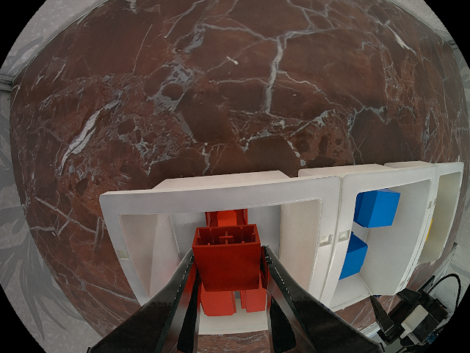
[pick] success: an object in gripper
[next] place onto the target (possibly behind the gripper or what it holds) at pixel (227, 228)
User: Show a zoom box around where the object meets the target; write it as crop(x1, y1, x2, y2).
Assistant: crop(160, 150, 310, 300)
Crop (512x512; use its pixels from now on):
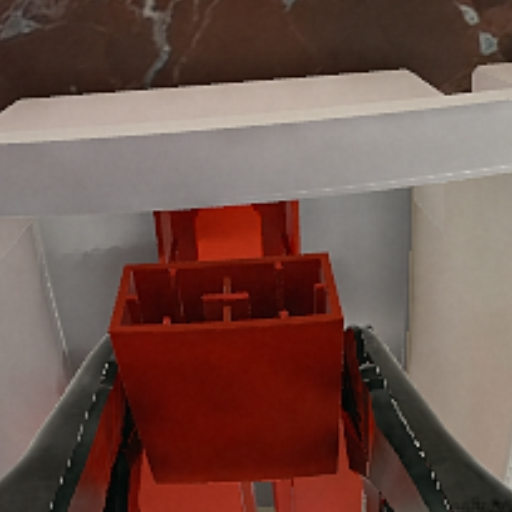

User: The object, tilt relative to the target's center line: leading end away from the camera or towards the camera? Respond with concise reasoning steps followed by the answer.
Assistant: If it were straight, the object would be seen about 35° from end-on
It's seen about 45° from end-on
Its rear end leans 45 - 35 = 10° away from the camera, so its leading end points towards the camera
Final answer: Towards

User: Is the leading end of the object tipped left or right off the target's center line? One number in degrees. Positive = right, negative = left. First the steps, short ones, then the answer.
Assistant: Leading end at (235, 347)
10 mm back along its center line: (236, 389)
If it were straight, that would be at (237, 381)
The difference has a component of 1.4 px left
At about 6.36 px/mm, that's 1.4 / 6.36 = 0.2 mm
Its rear end leans asin(0.2 / 10) = 1° that way, so its leading end points right
Final answer: 1

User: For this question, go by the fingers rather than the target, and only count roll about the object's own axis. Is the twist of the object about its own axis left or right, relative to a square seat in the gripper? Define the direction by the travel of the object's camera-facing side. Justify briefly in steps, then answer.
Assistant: Across its leading end, its midline runs from (143, 350) to (328, 339)
Square in the fingers, that would run from (143, 348) to (328, 341)
So it's rolled about 2° left
Final answer: Left

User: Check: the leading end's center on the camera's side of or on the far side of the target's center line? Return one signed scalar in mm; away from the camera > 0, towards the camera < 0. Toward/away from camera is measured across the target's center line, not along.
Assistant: -2.7

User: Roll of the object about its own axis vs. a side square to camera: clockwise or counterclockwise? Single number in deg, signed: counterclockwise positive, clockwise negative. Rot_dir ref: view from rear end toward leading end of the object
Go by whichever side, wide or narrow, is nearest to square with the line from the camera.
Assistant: 4

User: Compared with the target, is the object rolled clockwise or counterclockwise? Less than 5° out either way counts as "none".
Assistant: none
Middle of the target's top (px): (230, 269)
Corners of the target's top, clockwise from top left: (147, 172), (298, 162), (304, 350), (171, 359)
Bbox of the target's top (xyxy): [147, 162, 304, 359]
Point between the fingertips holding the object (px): (236, 359)
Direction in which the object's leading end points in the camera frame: [-0.04, -0.35, 0.94]
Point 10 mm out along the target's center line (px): (231, 291)
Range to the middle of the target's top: 13.8 cm
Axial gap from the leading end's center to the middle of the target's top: 34.9 mm
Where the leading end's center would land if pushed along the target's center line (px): (231, 258)
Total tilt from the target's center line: 10°
